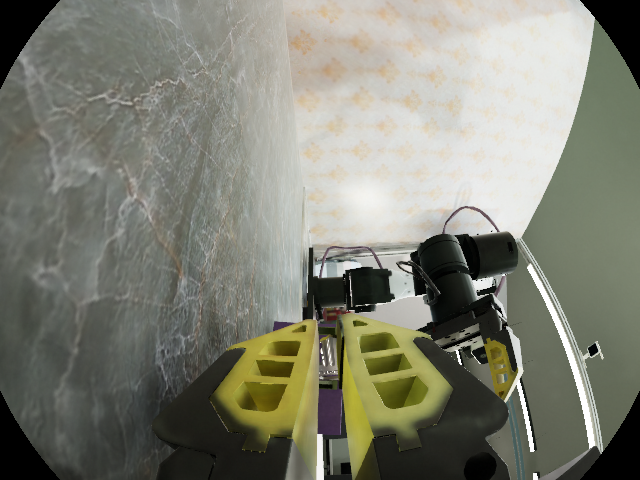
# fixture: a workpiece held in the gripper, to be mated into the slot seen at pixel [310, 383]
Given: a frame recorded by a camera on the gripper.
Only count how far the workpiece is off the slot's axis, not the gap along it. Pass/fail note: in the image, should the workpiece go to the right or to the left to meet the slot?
To the left
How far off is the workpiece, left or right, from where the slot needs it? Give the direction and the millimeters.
15.1 mm right
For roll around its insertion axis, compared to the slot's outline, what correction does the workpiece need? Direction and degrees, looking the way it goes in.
Clockwise 6°
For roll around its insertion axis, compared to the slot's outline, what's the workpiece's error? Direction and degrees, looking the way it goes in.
Counterclockwise 6°
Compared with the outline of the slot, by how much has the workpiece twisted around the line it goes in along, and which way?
Anticlockwise, 6°.
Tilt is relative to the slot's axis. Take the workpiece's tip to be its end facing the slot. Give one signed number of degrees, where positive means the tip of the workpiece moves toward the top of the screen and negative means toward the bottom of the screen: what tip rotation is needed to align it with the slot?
11
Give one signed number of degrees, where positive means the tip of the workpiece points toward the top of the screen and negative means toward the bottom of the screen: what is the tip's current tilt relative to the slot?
-11
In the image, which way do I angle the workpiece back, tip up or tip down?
Tip up
